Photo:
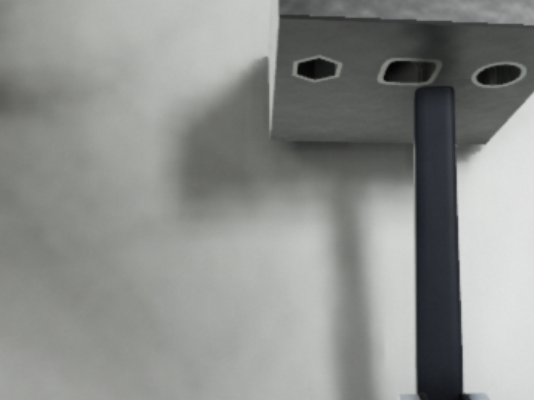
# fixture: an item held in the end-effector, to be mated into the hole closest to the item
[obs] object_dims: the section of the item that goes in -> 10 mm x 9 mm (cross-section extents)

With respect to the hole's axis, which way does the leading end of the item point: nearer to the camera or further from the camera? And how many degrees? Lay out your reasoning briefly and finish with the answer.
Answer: If it were straight, the item would be seen about 65° from end-on
It's seen about 70° from end-on
Its back end leans 70 - 65 = 5° further from the camera, so its leading end points nearer to the camera
=> Nearer, 5°
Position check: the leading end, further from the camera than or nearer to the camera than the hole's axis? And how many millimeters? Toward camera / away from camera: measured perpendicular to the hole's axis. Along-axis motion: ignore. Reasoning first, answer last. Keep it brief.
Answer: Leading end at (433, 91), hole at (409, 72)
Gap along the axis ≈ 3.7 mm
Pushed straight in, it lands at (432, 77)
Its miss has a component of 7.5 px further from the camera
Scale that way ≈ 1.91 px/mm
Offset = 7.5 / 1.91 = 3.9 mm
=> Further, 3.9 mm
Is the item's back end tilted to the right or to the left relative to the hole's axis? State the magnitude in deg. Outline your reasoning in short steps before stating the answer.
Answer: Leading end at (433, 91)
50 mm back along its center line: (437, 292)
If it were straight, that would be at (440, 290)
The difference has a component of 2.3 px to the left
At about 4.11 px/mm, that's 2.3 / 4.11 = 0.6 mm
Its back end leans asin(0.6 / 50) = 1° that way, so its leading end points to the right
=> Left, 1°
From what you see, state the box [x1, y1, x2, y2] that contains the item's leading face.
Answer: [412, 84, 455, 98]
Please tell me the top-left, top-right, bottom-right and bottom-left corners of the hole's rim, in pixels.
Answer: (389, 60), (439, 62), (427, 83), (381, 82)
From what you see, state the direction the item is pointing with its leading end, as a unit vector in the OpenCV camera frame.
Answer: [-0.02, -1.00, -0.01]
